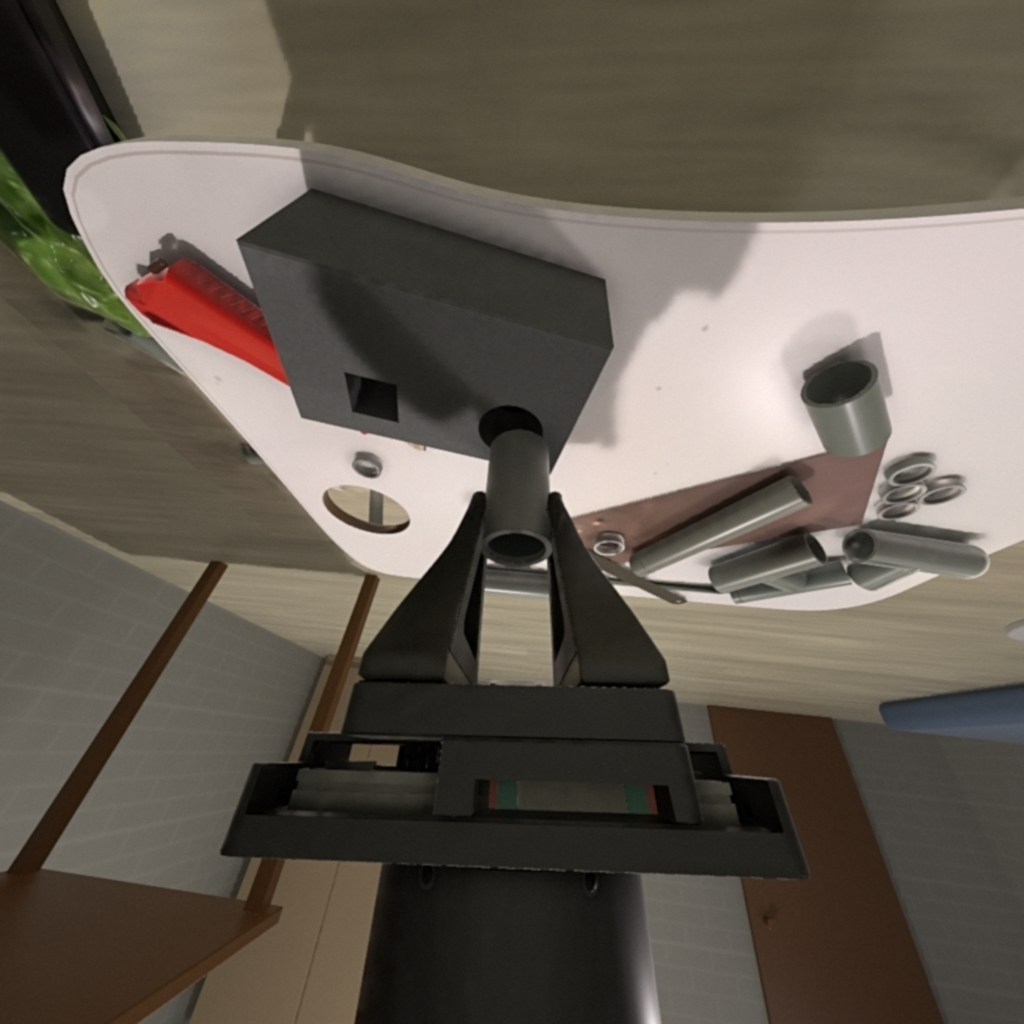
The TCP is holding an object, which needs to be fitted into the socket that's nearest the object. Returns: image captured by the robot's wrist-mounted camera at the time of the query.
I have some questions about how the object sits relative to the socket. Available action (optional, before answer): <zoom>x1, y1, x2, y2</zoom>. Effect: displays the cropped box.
<zoom>410, 340, 620, 550</zoom>
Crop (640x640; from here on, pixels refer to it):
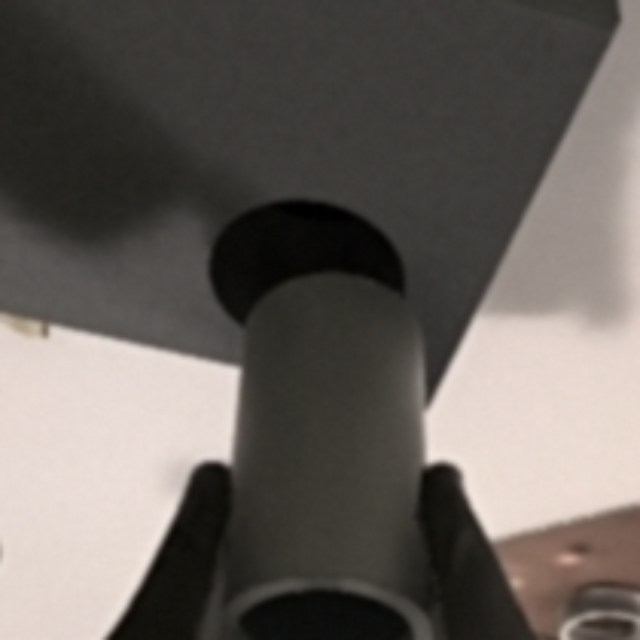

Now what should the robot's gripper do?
Tilt the object's tail end 3° left and 3° away from the camera, pivoting on its leading end. Move the object 4.9 mm left and 7.8 mm toward the camera. Then slide it straight in.

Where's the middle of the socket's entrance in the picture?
(306, 281)

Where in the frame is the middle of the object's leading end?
(332, 342)

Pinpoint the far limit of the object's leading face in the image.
(323, 403)

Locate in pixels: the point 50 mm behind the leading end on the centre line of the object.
(323, 637)

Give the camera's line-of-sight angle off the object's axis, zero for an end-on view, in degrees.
43°

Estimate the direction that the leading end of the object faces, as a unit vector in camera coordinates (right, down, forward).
[0.03, -0.80, 0.60]

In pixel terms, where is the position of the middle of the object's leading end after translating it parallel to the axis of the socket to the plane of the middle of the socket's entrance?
(334, 325)
